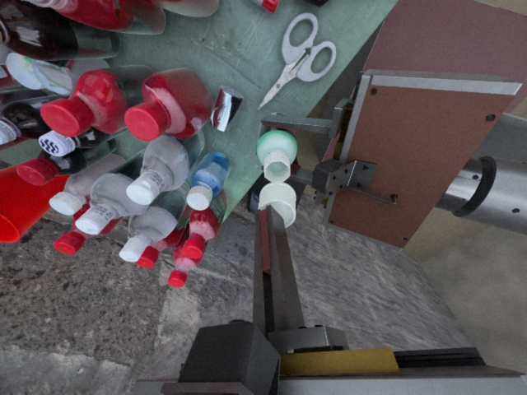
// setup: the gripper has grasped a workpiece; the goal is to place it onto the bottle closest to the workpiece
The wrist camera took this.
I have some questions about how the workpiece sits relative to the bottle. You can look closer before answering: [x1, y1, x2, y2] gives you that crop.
[250, 130, 350, 230]
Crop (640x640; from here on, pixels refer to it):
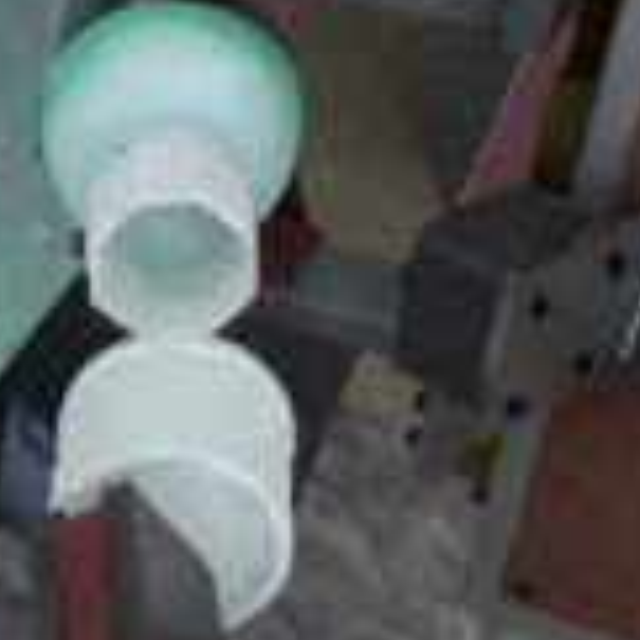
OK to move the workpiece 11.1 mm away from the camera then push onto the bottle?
Not yet. That move goes the wrong way. Swing the workpiece's back end 3° right and 4° away from the camera, pivoting on its leading end. Shift the workpiece 11.1 mm towards the camera. Then slide it straight on.
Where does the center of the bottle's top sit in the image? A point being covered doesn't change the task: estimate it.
[171, 269]
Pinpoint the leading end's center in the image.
[176, 426]
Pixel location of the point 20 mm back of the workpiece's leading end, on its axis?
[169, 519]
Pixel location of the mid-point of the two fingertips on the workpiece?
[127, 552]
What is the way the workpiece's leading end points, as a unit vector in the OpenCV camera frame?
[0.10, -0.57, 0.82]
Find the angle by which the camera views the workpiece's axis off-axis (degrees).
35°
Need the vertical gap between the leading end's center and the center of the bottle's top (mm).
22.5 mm
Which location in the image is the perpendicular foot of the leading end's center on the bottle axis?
[173, 359]
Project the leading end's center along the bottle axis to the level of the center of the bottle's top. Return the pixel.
[174, 333]
